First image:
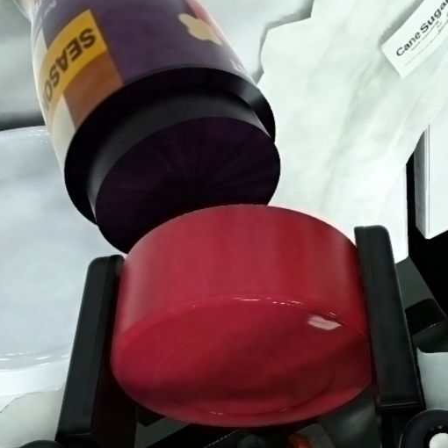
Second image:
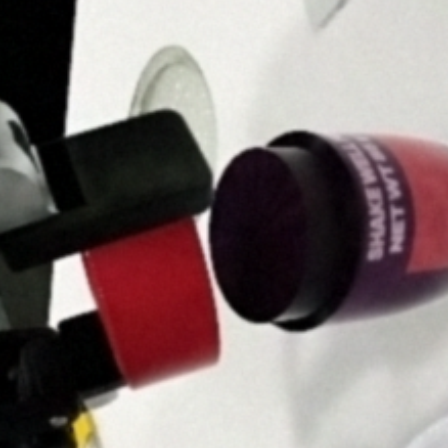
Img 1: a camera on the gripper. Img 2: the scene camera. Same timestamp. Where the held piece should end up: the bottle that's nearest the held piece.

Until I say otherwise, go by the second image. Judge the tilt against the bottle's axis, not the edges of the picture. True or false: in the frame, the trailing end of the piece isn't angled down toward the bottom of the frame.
False
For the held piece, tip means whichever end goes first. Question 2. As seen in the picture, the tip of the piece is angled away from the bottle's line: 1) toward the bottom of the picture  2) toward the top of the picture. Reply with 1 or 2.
2
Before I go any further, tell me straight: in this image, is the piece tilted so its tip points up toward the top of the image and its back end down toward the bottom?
Yes
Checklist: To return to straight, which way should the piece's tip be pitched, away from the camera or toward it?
The tip should be pitched 18° away from the camera.
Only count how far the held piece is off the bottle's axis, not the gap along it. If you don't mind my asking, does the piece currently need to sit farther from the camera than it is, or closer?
farther
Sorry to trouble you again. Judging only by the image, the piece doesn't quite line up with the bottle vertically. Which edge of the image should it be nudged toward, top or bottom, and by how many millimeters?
Top, 3 mm
